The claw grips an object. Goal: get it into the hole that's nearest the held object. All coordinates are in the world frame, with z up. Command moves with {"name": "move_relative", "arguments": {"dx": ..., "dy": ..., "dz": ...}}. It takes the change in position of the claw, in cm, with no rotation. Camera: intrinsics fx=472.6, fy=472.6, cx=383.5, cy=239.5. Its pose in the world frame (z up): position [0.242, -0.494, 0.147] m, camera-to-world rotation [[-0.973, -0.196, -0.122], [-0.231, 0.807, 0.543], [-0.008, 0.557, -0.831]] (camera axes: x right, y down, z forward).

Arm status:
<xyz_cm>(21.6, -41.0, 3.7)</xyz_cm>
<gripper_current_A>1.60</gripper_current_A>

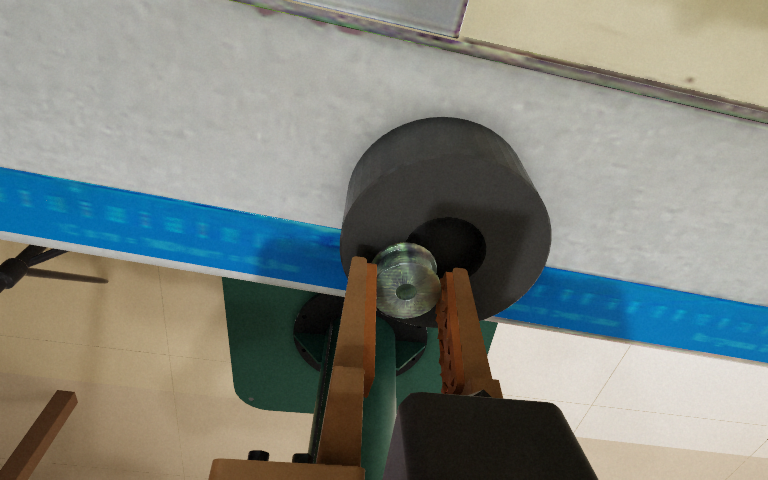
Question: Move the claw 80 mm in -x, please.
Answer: {"name": "move_relative", "arguments": {"dx": -8.0, "dy": 0.0, "dz": 0.0}}
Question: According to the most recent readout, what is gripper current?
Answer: 1.60 A
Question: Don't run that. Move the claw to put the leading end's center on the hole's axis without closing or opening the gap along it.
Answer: {"name": "move_relative", "arguments": {"dx": -1.1, "dy": -0.8, "dz": 0.0}}
